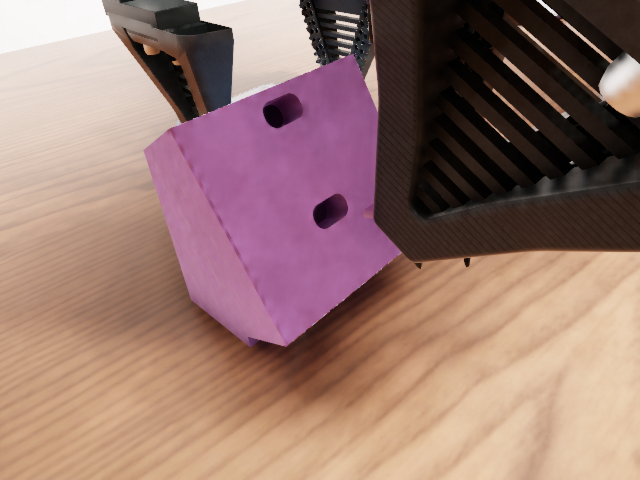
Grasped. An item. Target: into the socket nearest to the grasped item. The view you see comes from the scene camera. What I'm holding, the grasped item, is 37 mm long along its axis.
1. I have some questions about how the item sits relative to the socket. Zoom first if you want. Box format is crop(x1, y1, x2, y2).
crop(280, 170, 410, 300)
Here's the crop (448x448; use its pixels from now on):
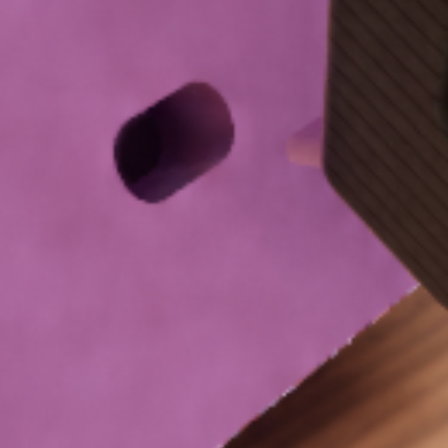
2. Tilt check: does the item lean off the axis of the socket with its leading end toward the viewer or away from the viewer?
toward
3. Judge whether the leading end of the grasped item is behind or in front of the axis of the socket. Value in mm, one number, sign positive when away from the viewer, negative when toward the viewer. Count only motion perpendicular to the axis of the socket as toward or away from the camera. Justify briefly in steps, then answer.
Leading end at (320, 129), socket at (175, 141)
Gap along the axis ≈ 15.2 mm
Pushed straight in, it lands at (201, 150)
Its miss has a component of 23.7 px away from the viewer
Scale that way ≈ 9.44 px/mm
Offset = 23.7 / 9.44 = 2.5 mm
Final answer: +2.5
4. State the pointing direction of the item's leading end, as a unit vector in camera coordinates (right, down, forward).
[-0.66, -0.17, 0.73]
